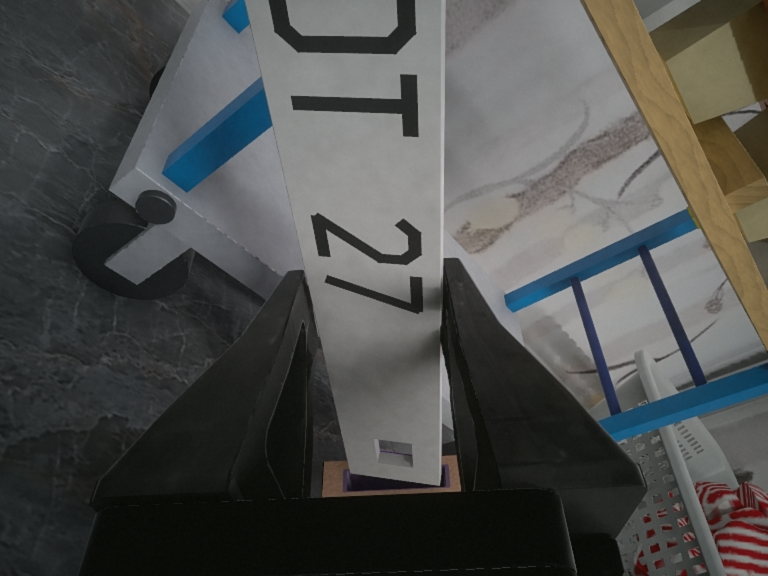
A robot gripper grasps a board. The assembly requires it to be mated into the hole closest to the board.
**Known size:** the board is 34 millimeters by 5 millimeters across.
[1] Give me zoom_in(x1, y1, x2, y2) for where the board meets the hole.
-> zoom_in(250, 270, 530, 550)
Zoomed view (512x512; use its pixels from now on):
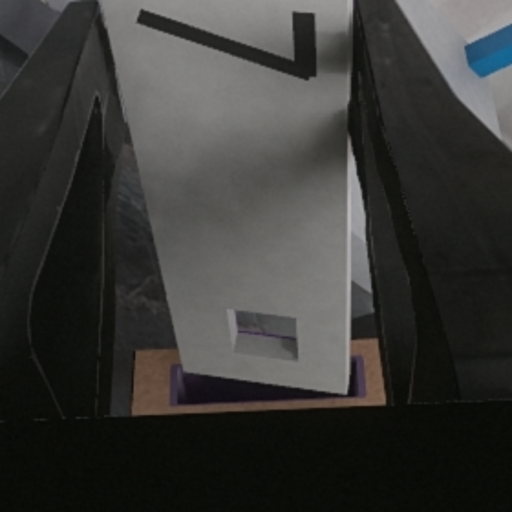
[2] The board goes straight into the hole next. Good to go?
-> Not yet. Twist the board 11° anticlockwise, as seen from its rear end. Then push it straight in.
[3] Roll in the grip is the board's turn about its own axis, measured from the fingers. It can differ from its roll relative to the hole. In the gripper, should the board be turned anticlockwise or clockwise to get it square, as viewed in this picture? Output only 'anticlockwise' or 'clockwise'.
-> anticlockwise
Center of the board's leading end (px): [265, 372]
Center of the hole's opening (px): [267, 380]
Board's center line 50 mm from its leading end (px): [251, 236]
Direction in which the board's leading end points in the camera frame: [0.06, 0.69, 0.72]
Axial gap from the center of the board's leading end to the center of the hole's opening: 4 mm
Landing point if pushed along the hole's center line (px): [267, 381]
